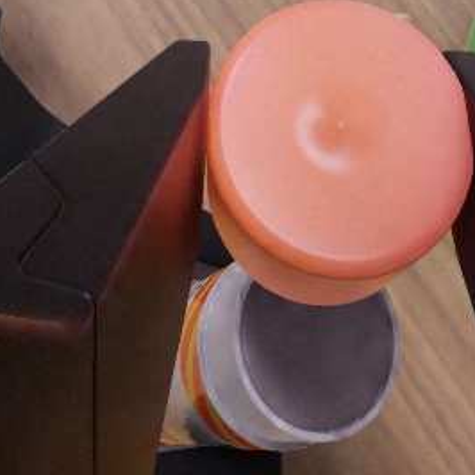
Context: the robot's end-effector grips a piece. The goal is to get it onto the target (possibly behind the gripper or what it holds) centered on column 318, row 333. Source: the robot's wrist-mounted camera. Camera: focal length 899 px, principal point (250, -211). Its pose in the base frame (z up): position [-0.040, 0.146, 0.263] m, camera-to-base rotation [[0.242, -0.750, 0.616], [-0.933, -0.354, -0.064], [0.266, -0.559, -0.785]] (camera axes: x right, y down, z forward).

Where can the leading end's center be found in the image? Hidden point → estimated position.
(319, 176)
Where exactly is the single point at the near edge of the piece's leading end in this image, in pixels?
(214, 223)
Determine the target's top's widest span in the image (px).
208
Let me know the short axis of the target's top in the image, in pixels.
166
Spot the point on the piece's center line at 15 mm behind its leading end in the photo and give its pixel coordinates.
(331, 148)
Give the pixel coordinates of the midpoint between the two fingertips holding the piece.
(303, 89)
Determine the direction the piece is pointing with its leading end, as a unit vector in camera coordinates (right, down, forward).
[-0.02, 0.56, 0.83]
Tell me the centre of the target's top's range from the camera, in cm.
14.7 cm
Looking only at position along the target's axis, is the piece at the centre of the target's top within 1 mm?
no
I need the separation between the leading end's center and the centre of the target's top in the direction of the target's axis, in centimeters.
2.84
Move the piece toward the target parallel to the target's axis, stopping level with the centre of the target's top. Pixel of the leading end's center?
(256, 219)
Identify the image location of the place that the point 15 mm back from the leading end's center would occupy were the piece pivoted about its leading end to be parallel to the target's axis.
(364, 146)
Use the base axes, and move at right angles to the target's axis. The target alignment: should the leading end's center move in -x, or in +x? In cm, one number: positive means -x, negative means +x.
1.15
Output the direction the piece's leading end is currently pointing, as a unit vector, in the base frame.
[0.08, -0.23, -0.97]
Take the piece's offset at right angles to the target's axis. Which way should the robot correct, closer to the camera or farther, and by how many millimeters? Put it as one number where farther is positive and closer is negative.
+3.0 mm
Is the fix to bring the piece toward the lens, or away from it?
Away from the lens, 3.0 mm.
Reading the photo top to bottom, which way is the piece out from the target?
Toward the top
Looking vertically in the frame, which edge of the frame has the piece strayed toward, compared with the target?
The top edge
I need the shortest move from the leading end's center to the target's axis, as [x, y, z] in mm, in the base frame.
[-11.5, -12.3, 0.0]
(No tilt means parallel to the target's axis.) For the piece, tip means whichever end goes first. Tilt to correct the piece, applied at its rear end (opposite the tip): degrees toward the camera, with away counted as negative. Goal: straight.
-13.5°
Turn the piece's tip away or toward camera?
toward
